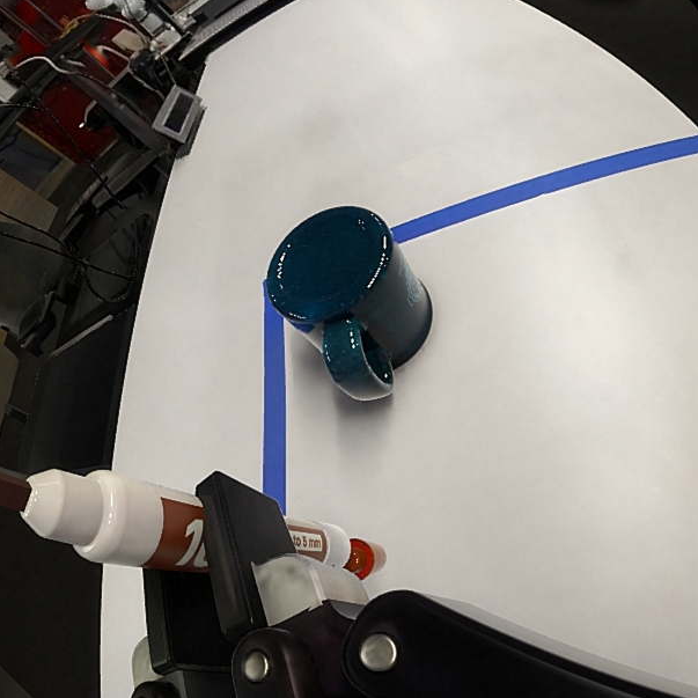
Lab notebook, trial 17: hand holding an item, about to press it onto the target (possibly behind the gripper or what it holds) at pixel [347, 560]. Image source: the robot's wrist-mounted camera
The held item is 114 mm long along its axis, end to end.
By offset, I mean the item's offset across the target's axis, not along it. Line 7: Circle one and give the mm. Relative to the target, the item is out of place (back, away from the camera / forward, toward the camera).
Forward, toward the camera, 2.7 mm
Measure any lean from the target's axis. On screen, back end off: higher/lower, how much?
Higher, 2°
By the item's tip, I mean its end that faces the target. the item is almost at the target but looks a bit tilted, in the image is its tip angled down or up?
its tip is angled down.
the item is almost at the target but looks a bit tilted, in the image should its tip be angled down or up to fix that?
its tip should be angled up.
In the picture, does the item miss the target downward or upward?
It misses upward in the picture.
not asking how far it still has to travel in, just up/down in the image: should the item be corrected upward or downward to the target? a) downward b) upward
a
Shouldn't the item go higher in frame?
No
